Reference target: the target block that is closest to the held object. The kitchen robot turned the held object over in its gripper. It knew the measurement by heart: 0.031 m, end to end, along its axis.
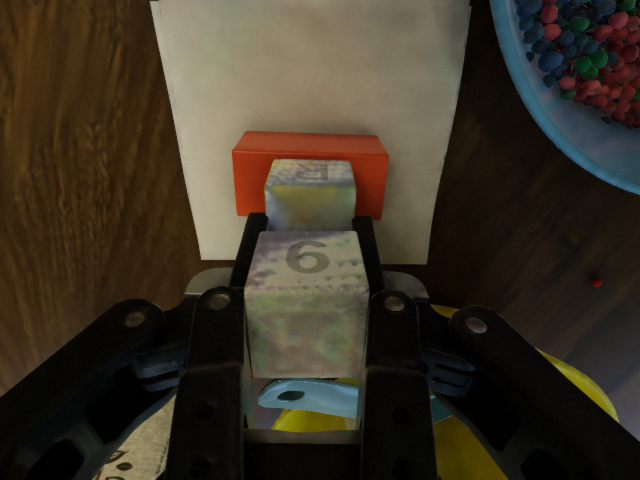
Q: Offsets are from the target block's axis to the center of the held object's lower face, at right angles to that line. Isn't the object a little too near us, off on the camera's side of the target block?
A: No
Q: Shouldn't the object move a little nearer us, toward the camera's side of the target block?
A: Yes
